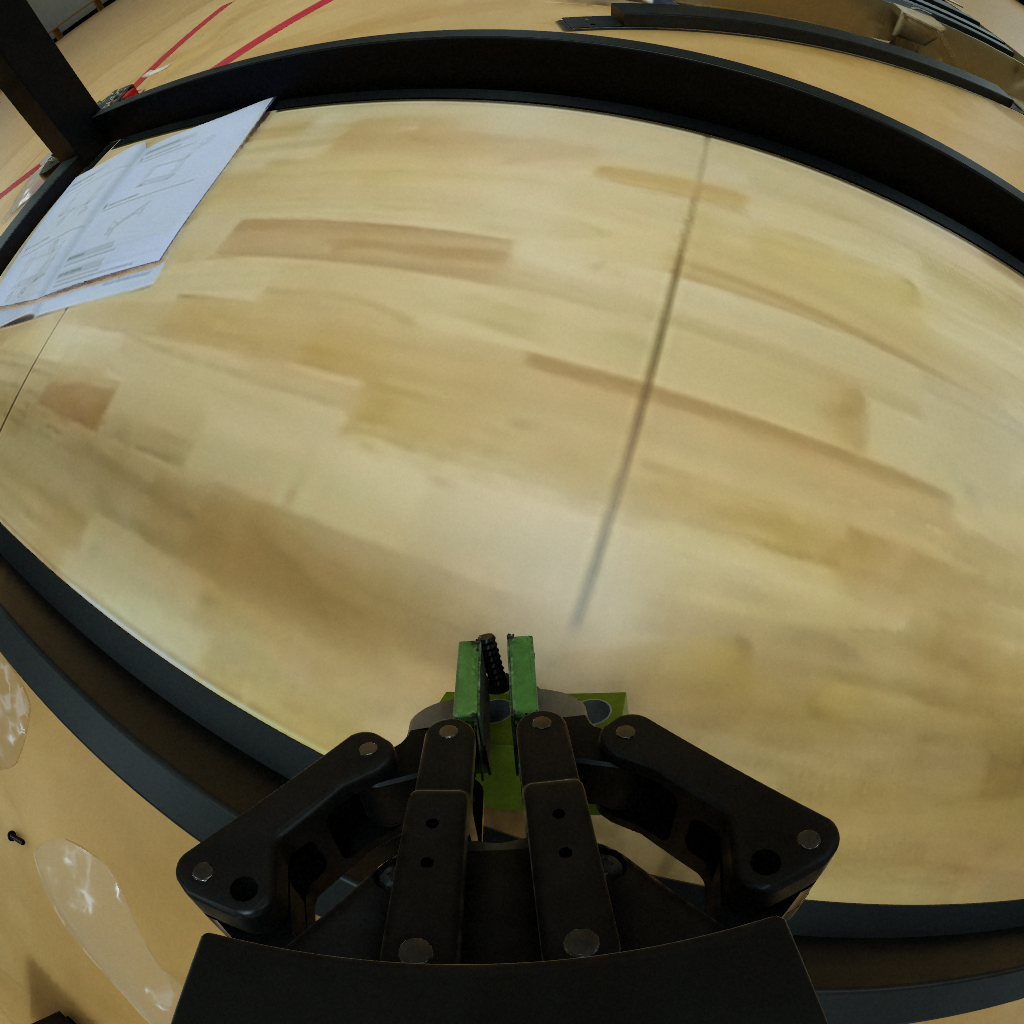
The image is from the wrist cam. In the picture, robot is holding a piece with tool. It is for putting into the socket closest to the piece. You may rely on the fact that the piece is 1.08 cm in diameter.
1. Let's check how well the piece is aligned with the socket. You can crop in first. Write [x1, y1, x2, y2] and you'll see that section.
[440, 630, 580, 770]
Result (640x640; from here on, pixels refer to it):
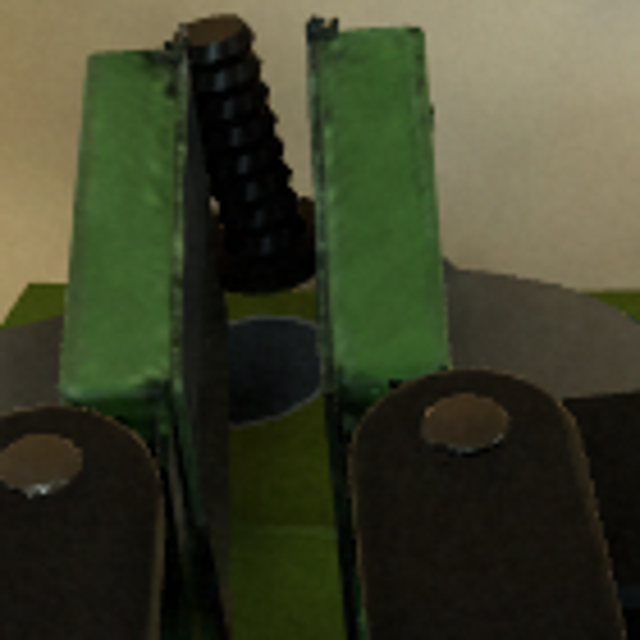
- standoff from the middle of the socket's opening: 11.4 mm
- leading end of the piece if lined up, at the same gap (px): (215, 248)
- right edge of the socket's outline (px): (333, 348)

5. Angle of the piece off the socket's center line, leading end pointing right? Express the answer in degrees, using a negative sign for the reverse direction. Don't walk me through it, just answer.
1
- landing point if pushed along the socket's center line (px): (309, 399)
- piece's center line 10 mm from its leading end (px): (242, 152)
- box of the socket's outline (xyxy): [167, 319, 332, 422]
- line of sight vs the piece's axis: 62°

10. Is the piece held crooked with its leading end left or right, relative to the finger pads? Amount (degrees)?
9° right
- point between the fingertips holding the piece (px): (261, 164)
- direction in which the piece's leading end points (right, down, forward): [0.23, 0.96, 0.15]
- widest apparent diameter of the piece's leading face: 135 px
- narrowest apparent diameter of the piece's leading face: 60 px
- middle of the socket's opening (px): (249, 369)

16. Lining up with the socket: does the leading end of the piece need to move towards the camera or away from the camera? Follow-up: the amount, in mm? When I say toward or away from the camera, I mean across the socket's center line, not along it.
5.5 mm away

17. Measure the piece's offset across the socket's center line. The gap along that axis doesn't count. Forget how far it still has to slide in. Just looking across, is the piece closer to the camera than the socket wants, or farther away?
closer
